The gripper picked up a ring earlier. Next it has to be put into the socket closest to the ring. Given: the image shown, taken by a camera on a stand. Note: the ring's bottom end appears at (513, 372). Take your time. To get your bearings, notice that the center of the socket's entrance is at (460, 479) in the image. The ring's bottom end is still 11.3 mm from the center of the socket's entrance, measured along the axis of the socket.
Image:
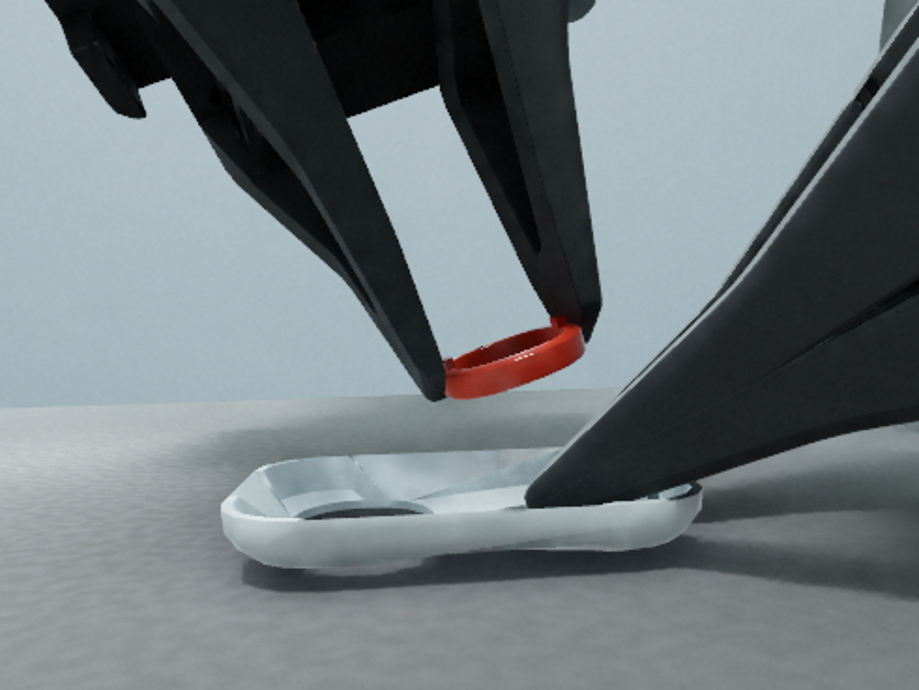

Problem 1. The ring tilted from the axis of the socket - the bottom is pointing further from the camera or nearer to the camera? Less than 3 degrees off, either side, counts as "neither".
Further
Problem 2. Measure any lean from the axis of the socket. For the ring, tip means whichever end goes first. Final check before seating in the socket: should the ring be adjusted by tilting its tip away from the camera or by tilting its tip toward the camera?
It should be adjusted by tilting its tip 5° toward the camera.
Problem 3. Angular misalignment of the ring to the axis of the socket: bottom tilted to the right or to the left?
Right
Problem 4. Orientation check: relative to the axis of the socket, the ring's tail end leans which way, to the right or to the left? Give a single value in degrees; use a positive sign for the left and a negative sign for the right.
18
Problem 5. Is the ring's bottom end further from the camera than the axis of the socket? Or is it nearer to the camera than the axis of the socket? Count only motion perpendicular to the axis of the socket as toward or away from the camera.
Further
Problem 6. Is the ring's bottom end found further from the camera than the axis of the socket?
Yes
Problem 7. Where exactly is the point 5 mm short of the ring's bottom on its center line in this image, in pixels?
(502, 341)
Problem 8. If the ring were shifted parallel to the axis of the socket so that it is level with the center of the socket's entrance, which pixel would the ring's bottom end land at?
(513, 445)
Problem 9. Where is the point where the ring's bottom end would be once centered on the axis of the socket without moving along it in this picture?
(457, 386)
